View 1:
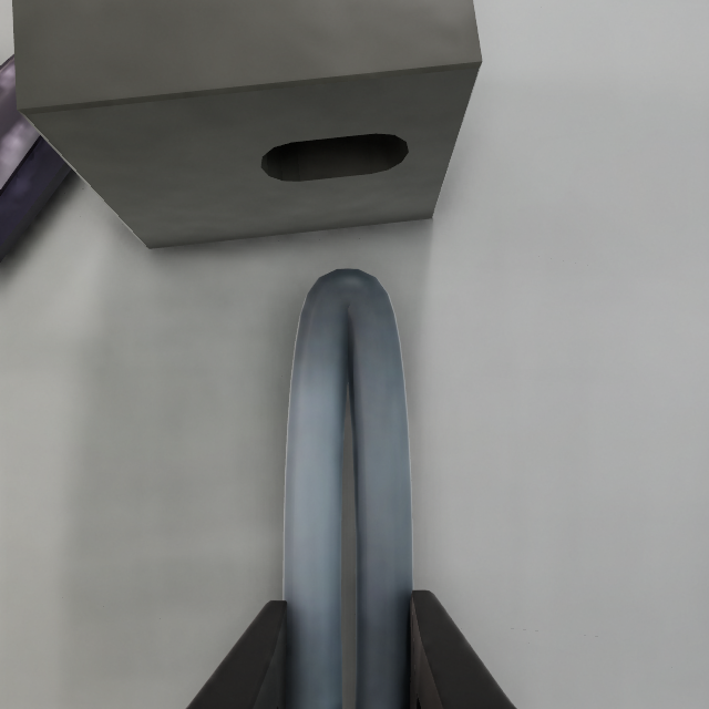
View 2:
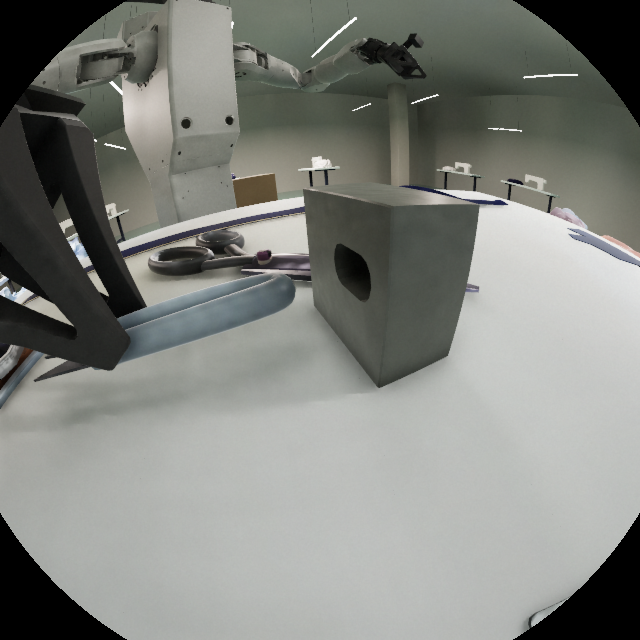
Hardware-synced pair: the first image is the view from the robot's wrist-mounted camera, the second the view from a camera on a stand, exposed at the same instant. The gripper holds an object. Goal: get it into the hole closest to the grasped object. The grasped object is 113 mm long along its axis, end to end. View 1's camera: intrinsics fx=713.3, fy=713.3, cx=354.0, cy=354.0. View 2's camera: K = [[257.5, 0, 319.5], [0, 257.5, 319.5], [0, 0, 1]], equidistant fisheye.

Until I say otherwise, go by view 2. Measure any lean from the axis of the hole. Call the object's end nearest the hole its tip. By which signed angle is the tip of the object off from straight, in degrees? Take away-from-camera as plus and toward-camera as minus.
-7°
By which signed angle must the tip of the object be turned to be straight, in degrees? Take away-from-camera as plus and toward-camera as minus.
+7°
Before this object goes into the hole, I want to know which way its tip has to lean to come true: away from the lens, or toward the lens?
Away from the lens
